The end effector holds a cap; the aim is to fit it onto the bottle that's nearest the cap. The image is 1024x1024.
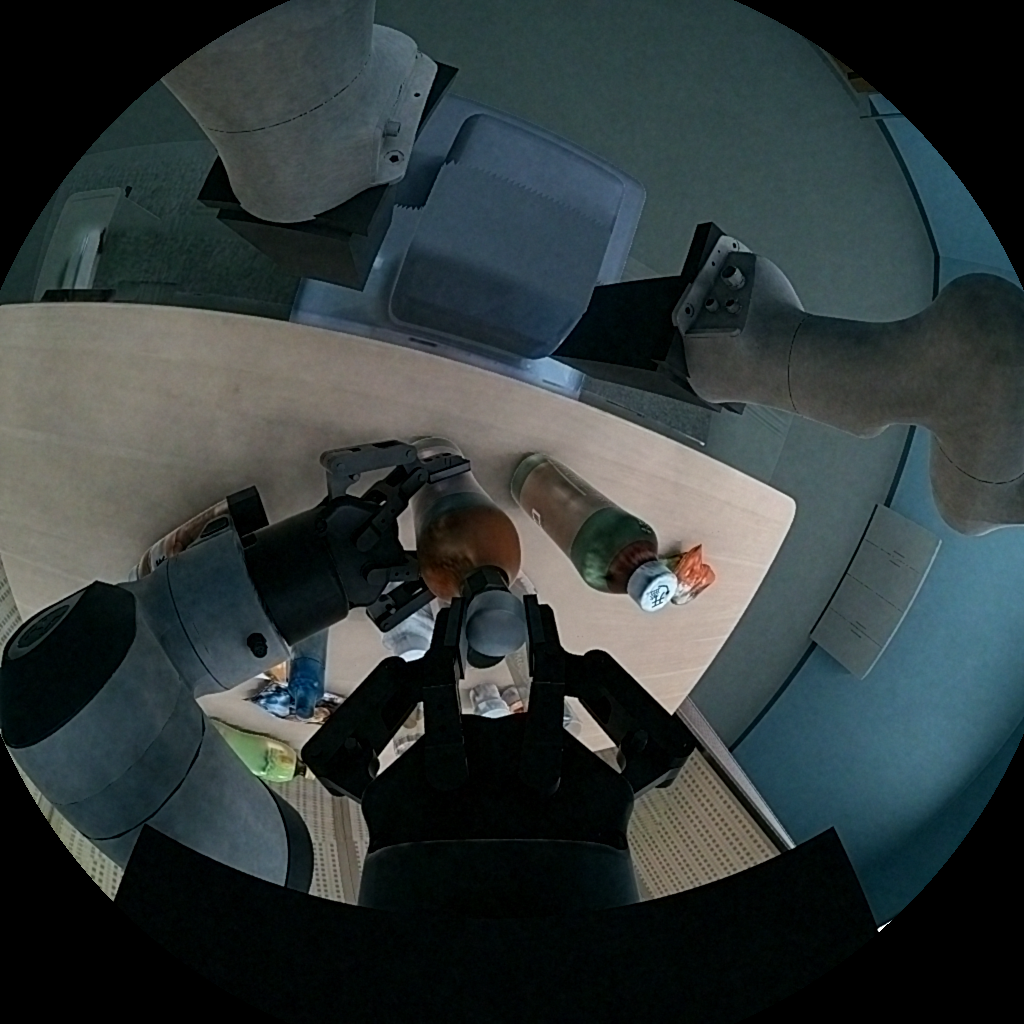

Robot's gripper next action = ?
Swing the cap's rear end 15° right and 8° away from the camera, pivoting on its leading end. Move the cap 0.45 cm toward the camera. Then guide it straight on.
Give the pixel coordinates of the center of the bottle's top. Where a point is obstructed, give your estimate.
(490, 602)
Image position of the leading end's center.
(496, 613)
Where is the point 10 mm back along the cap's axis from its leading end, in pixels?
(496, 625)
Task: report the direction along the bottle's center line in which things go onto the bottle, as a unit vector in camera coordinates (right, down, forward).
[-0.33, -0.41, 0.85]
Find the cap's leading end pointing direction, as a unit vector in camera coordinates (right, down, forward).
[-0.04, -0.39, 0.92]
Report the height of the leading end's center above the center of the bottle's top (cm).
0.41
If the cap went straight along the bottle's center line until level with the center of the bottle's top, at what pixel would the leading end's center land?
(494, 608)
